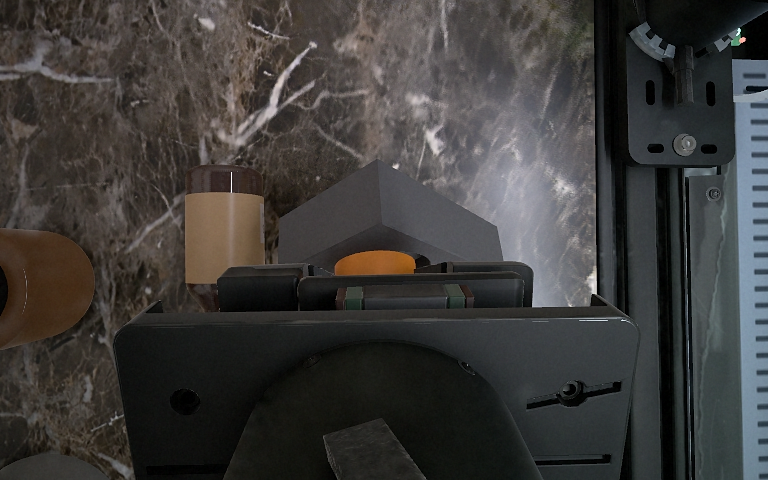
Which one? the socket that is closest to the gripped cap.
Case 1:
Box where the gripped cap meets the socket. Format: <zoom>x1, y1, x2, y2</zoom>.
<zoom>260, 110, 510, 360</zoom>
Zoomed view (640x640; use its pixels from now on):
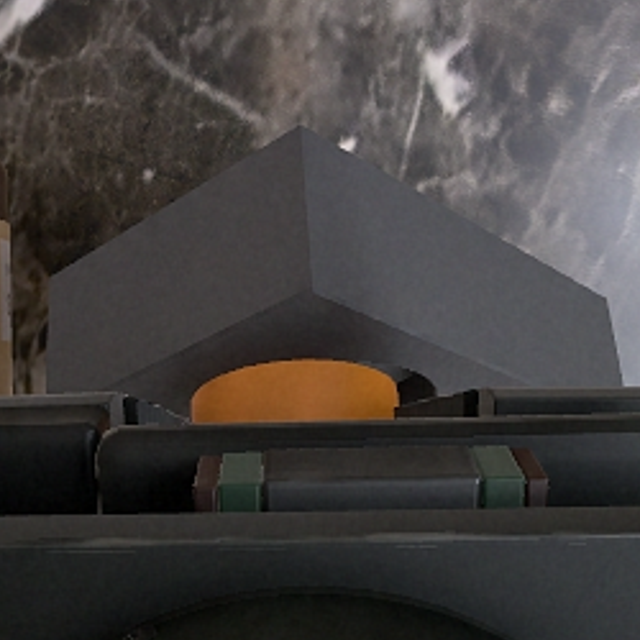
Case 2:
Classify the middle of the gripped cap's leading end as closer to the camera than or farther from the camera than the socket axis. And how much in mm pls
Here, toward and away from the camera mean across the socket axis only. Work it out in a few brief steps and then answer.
Leading end at (294, 399), socket at (331, 403)
Gap along the axis ≈ 5.0 mm
Pushed straight in, it lands at (292, 370)
Its miss has a component of 35.5 px closer to the camera
Scale that way ≈ 2.22 px/mm
Offset = 35.5 / 2.22 = 16.0 mm
Answer: closer, 16.0 mm
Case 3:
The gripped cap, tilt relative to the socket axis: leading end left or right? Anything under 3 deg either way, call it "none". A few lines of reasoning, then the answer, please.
Leading end at (294, 399)
10 mm back along its center line: (298, 459)
If it were straight, that would be at (298, 459)
The difference has a component of 0.3 px right
At about 6.38 px/mm, that's 0.3 / 6.38 = 0.0 mm
Its tail end leans asin(0.0 / 10) = 0° that way
Answer: none
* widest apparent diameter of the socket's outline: 211 px
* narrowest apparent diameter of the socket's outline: 77 px
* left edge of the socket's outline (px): (226, 411)
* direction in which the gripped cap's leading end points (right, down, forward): [-0.07, -0.91, 0.40]
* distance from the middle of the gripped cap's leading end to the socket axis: 17.2 mm
